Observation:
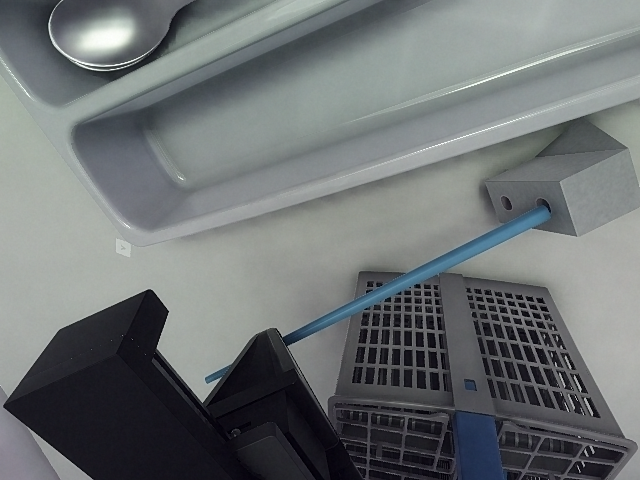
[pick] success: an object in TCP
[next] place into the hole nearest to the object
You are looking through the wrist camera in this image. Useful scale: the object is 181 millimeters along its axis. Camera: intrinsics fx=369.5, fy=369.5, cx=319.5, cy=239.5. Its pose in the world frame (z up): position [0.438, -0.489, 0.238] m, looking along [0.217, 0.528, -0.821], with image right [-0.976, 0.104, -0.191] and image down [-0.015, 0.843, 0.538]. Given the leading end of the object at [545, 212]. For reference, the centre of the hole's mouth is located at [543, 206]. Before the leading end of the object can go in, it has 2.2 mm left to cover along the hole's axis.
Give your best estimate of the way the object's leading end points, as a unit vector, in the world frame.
[-0.86, -0.26, -0.43]
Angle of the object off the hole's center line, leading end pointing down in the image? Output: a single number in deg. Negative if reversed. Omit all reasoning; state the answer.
-1
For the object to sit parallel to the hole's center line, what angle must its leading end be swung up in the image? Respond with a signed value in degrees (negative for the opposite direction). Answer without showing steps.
-1
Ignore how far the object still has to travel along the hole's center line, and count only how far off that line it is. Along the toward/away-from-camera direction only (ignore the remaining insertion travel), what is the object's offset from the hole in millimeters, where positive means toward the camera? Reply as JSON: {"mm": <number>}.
{"mm": 3}
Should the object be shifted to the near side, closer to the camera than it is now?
No
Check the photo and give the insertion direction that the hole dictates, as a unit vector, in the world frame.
[-0.87, -0.25, -0.43]
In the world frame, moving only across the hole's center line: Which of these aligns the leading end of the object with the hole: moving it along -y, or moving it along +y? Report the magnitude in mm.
0 mm
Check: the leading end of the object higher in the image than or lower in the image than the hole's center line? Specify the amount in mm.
lower, 3 mm
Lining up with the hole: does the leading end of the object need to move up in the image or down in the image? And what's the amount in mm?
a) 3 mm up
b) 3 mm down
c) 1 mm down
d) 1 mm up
a
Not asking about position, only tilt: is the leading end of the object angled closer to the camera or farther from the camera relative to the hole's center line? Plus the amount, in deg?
0°
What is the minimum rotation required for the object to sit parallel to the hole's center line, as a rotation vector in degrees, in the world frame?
[0, 0, -1]
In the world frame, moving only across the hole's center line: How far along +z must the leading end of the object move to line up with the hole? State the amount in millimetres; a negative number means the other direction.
-4
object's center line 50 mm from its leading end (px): [454, 257]
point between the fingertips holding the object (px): [267, 333]
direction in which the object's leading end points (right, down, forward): [0.90, -0.44, 0.03]
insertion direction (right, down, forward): [0.90, -0.43, 0.03]
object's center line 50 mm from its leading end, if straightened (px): [453, 256]
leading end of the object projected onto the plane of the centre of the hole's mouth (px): [549, 210]
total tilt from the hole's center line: 1°
